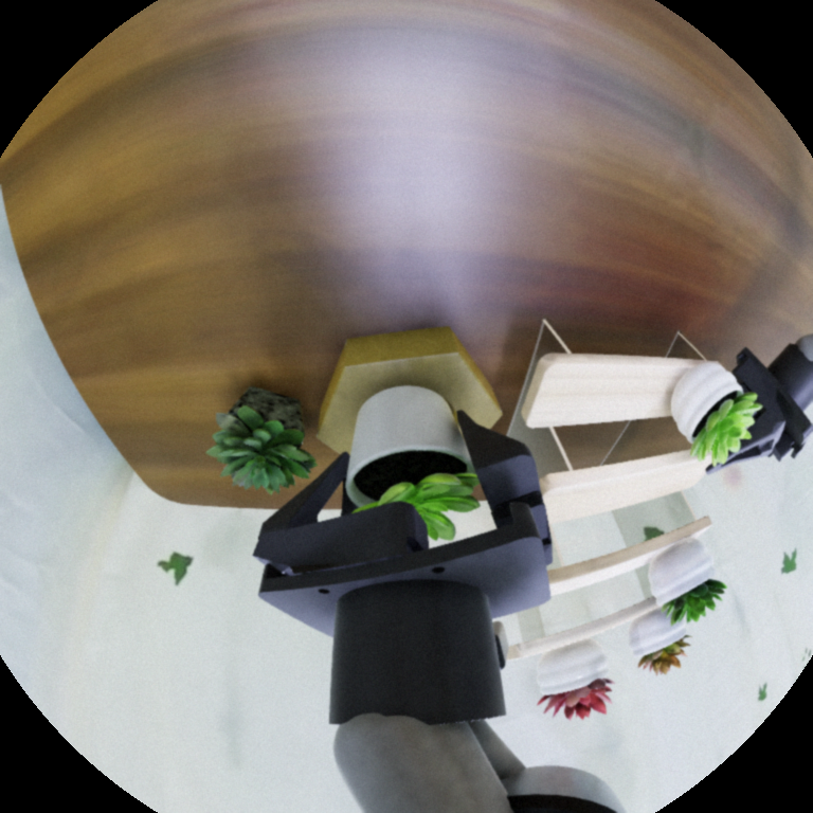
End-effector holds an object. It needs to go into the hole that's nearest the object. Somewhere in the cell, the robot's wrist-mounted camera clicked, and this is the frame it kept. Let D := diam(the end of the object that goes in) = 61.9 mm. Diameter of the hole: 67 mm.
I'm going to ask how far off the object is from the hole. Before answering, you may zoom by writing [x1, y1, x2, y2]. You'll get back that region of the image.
[290, 270, 550, 530]
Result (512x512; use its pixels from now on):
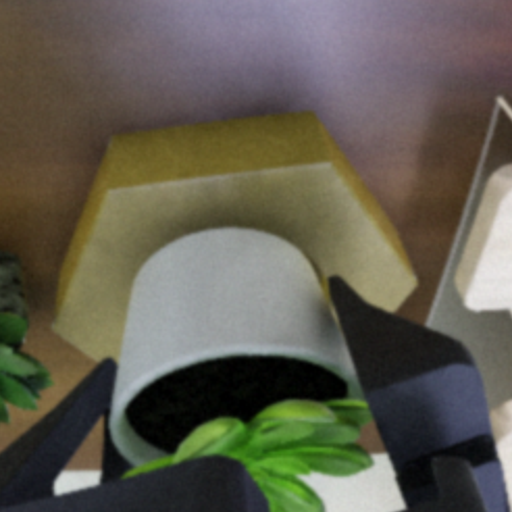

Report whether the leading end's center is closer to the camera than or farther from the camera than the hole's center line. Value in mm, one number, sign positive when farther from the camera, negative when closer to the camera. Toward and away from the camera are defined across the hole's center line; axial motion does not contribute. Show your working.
Leading end at [224, 295], hole at [235, 309]
Gap along the axis ≈ 10.7 mm
Pushed straight in, it lands at [221, 272]
Its miss has a component of 38.6 px closer to the camera
Scale that way ≈ 2.02 px/mm
Offset = 38.6 / 2.02 = 19.1 mm
Answer: -19.1

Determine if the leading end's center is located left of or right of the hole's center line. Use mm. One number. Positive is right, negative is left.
-3.3

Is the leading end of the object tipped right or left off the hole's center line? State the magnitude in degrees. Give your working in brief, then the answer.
Leading end at [224, 295]
50 mm back along its center line: [239, 427]
If it were straight, that would be at [239, 428]
The difference has a component of 0.0 px right
At about 3.69 px/mm, that's 0.0 / 3.69 = 0.0 mm
Its rear end leans asin(0.0 / 50) = 0° that way
Answer: 0°

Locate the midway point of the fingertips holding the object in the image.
[224, 333]

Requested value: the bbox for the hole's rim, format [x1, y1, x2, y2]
[141, 238, 328, 366]

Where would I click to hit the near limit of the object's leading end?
[215, 225]

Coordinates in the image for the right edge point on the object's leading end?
[314, 284]

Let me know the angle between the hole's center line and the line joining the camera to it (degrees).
48°

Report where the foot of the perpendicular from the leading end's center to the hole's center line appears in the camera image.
[238, 332]
